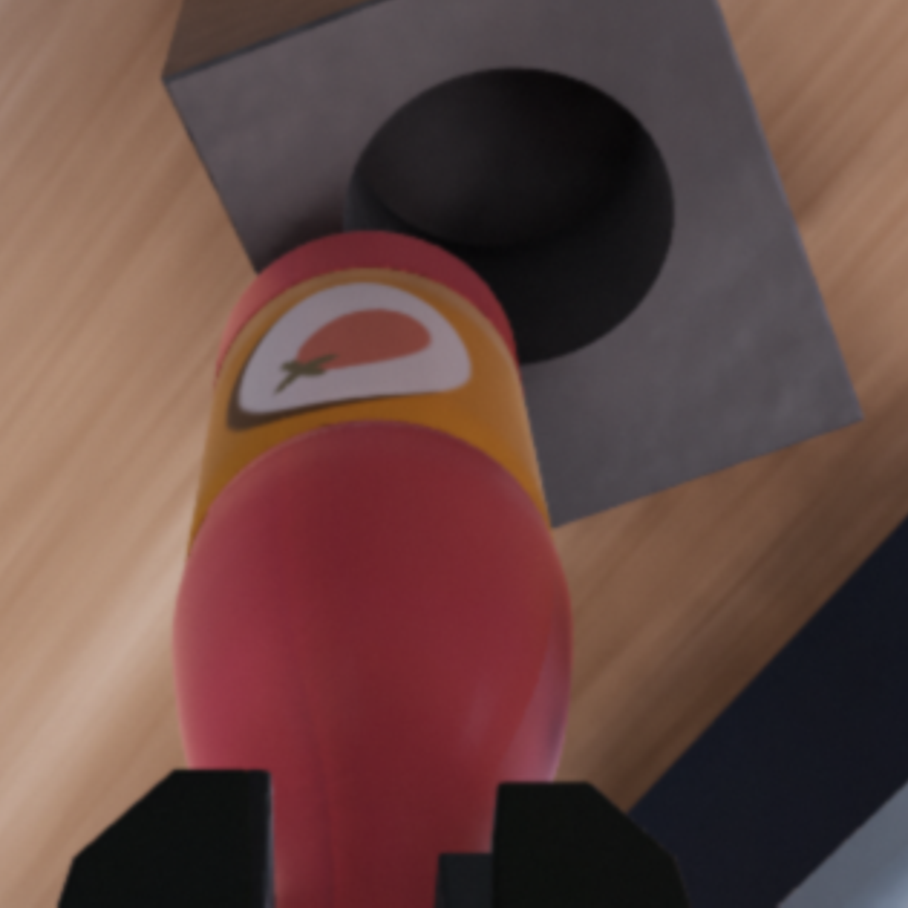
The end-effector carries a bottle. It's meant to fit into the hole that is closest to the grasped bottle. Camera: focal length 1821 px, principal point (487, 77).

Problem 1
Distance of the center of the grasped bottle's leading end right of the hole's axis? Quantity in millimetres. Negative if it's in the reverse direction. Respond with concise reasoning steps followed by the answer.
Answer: Leading end at (367, 365), hole at (509, 222)
Gap along the axis ≈ 4.0 mm
Pushed straight in, it lands at (367, 346)
Its miss has a component of 149.8 px left
Scale that way ≈ 8.94 px/mm
Offset = 149.8 / 8.94 = 16.8 mm
Answer: -16.8
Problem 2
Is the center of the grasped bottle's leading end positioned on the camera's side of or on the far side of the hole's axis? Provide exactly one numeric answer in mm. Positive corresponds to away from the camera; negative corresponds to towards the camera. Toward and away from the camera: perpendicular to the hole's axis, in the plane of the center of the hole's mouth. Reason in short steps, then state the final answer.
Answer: Leading end at (367, 365), hole at (509, 222)
Gap along the axis ≈ 4.0 mm
Pushed straight in, it lands at (367, 346)
Its miss has a component of 114.3 px away from the camera
Scale that way ≈ 7.89 px/mm
Offset = 114.3 / 7.89 = 14.5 mm
Answer: 14.5
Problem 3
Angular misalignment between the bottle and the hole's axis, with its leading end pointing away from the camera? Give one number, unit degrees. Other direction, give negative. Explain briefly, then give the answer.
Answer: If it were straight, the bottle would be seen about 31° from end-on
It's seen about 24° from end-on
Its rear end leans 31 - 24 = 7° towards the camera, so its leading end points away from the camera
Answer: 7
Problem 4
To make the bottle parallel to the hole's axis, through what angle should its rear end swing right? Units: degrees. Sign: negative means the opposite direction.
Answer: -1
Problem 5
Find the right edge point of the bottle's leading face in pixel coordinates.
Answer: (514, 353)
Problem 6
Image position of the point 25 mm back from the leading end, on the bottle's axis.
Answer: (369, 471)
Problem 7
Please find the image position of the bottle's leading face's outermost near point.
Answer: (356, 226)
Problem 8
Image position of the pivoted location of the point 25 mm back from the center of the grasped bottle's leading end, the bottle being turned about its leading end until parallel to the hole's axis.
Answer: (366, 497)
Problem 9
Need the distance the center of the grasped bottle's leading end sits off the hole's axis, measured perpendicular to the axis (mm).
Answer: 22.2
